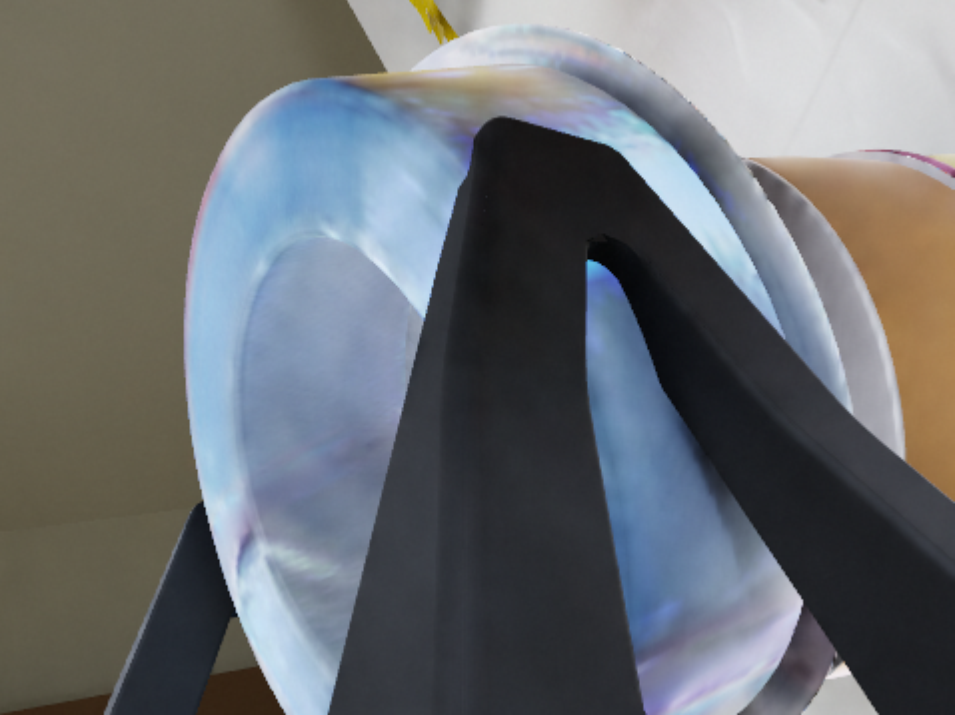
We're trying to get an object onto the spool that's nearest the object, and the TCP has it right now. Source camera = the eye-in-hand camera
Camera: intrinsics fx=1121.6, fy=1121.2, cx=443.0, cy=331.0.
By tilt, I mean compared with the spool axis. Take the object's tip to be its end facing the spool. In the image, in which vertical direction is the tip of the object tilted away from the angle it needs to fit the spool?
Up
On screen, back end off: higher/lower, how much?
Lower, 8°
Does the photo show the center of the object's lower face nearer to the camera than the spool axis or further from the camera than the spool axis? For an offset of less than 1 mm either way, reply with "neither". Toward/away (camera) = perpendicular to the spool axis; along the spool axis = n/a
neither
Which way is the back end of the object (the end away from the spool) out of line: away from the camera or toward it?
Toward it
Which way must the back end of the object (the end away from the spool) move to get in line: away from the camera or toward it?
Away from the camera
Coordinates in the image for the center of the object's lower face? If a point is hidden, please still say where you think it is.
(538, 409)
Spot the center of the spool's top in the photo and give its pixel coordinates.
(692, 423)
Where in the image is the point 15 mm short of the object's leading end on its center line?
(441, 437)
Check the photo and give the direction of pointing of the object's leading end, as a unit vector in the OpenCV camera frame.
[0.78, -0.17, 0.60]
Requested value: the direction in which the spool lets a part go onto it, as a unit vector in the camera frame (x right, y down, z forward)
[0.92, -0.07, 0.39]
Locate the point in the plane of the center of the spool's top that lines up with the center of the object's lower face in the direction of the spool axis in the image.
(688, 393)
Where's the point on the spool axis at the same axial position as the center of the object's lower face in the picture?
(542, 440)
